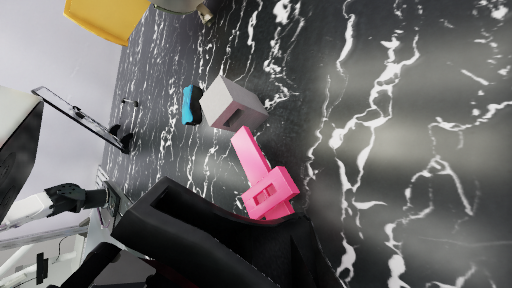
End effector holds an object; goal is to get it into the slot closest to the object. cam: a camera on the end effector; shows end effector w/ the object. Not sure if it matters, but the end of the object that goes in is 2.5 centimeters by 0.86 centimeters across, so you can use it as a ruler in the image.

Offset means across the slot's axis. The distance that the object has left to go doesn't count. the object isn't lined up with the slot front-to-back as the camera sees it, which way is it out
back, away from the camera
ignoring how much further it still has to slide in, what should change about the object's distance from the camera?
make it closer
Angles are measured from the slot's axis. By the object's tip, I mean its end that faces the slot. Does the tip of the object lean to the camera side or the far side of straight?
It leans to the far side, by 5°.
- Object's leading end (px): (239, 133)
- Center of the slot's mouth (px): (233, 118)
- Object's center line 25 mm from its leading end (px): (247, 149)
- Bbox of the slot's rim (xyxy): [222, 108, 245, 127]
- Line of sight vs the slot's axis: 54°
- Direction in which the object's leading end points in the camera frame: [-0.41, -0.76, 0.50]
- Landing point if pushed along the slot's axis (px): (234, 123)
